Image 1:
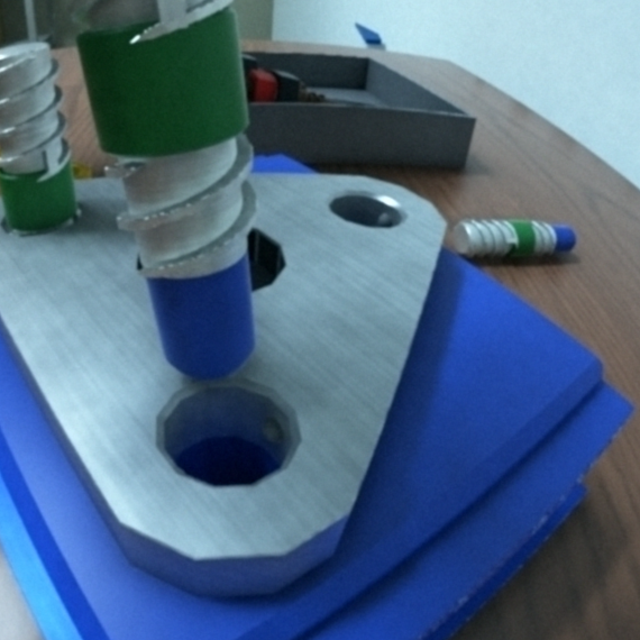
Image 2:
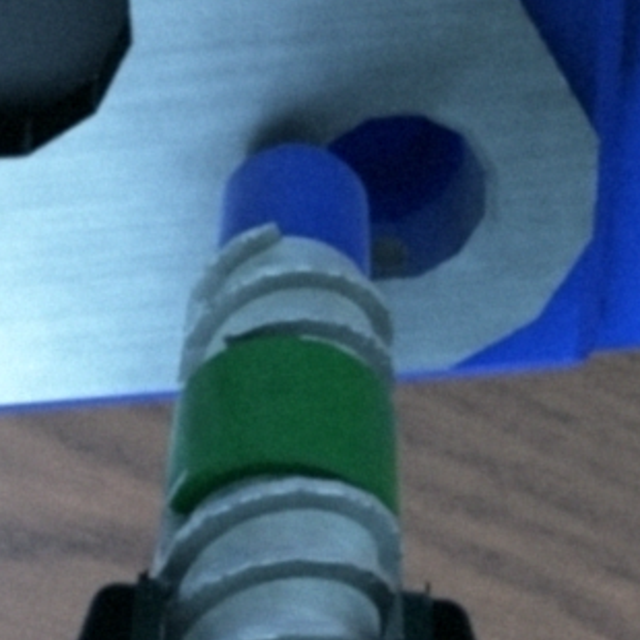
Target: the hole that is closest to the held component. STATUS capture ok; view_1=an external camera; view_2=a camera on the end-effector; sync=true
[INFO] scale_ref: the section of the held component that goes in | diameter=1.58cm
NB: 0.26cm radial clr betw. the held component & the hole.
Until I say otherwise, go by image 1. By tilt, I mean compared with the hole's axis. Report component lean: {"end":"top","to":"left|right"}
{"end":"top","to":"left"}

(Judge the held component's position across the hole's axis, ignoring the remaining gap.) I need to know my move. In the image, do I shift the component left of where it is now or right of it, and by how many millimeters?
Right of it, 3.0 mm

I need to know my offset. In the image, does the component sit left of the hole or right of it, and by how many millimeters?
Left of it, 3.0 mm

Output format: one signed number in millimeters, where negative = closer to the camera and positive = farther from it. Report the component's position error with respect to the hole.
12.3

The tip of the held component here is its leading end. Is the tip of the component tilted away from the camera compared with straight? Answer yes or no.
no

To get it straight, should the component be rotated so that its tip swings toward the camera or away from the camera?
Away from the camera

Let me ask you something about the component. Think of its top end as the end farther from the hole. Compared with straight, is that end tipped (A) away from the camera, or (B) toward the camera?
A
